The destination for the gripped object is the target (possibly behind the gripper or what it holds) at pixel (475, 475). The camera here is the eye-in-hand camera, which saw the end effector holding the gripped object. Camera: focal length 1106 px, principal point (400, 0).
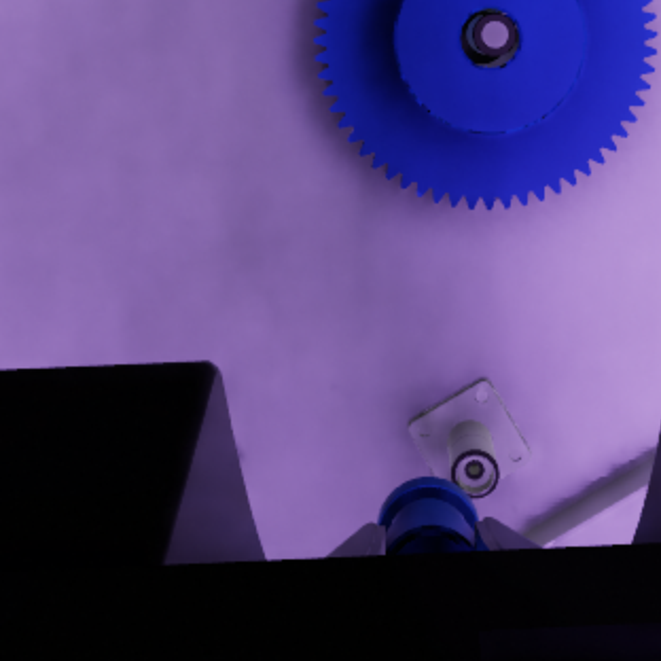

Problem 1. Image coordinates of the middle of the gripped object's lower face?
(428, 526)
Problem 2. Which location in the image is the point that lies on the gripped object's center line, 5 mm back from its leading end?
(429, 543)
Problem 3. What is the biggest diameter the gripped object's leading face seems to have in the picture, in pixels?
104
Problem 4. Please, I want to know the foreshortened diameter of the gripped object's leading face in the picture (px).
102
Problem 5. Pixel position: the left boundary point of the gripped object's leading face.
(376, 532)
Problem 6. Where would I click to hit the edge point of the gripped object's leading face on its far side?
(433, 579)
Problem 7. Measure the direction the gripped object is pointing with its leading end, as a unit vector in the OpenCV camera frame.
[0.00, 0.03, 1.00]
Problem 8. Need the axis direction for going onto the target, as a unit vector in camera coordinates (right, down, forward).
[0.00, 0.03, 1.00]
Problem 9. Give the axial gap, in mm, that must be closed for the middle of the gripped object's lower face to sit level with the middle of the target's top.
33.4 mm
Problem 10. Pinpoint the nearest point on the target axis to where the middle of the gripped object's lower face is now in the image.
(490, 569)
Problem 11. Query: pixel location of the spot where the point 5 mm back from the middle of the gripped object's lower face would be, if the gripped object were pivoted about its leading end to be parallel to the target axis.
(428, 543)
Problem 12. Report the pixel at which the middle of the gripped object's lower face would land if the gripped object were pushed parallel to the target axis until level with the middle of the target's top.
(423, 440)
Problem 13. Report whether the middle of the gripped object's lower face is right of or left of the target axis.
left
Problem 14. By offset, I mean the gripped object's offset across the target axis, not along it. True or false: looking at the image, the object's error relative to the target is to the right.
False
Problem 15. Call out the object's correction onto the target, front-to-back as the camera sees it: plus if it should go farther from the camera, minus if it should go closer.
+6.9 mm
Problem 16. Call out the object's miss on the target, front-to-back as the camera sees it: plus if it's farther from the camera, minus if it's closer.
-6.9 mm
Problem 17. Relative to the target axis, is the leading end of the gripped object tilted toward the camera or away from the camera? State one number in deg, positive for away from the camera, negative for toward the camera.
0
